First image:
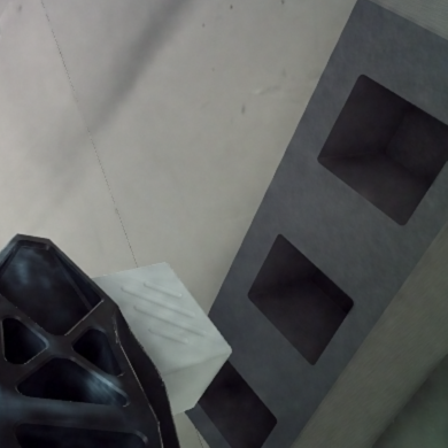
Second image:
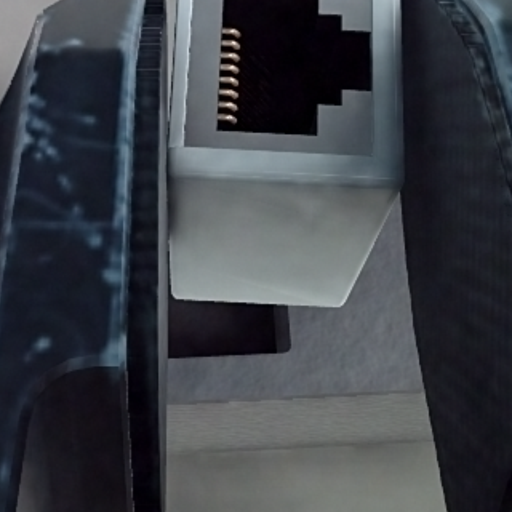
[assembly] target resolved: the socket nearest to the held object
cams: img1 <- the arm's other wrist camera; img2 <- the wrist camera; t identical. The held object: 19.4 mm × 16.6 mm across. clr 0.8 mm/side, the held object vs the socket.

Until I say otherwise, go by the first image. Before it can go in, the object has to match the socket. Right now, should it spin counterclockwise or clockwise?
counterclockwise
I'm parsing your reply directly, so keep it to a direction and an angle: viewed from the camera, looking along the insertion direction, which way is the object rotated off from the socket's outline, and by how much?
clockwise 6°
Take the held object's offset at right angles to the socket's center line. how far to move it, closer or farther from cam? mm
farther, 5 mm
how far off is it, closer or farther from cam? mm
closer, 5 mm
